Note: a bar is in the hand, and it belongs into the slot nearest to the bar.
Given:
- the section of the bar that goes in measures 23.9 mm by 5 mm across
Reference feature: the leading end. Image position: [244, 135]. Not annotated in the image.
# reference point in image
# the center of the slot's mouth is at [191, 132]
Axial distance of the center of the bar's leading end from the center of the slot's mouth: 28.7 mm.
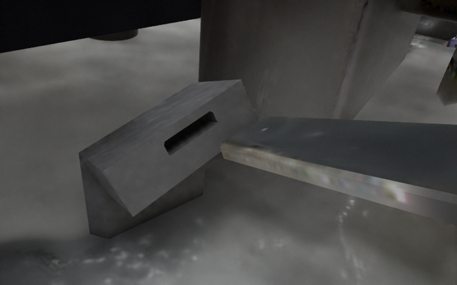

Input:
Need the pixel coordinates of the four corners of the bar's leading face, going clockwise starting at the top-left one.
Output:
[216, 144], [266, 115], [270, 128], [221, 157]

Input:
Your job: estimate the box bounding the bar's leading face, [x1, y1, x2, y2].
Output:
[216, 115, 270, 157]

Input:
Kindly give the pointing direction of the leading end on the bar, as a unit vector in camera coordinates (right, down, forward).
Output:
[-0.54, -0.10, 0.84]

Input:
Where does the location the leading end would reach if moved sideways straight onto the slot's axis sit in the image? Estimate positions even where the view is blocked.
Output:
[229, 140]

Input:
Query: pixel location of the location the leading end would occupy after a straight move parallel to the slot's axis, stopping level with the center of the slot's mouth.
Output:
[204, 128]

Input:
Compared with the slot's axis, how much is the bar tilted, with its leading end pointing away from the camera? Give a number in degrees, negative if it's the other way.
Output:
0

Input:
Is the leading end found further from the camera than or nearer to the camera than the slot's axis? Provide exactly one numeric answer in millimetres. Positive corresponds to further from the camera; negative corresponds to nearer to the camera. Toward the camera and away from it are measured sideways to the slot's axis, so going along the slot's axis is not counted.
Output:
5.7

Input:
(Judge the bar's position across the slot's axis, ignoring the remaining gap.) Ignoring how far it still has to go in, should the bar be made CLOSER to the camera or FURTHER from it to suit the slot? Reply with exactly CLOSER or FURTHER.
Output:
CLOSER

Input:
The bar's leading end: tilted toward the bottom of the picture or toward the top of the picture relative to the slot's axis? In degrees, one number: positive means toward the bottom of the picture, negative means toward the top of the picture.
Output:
1

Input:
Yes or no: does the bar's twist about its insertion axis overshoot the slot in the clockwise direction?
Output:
Yes
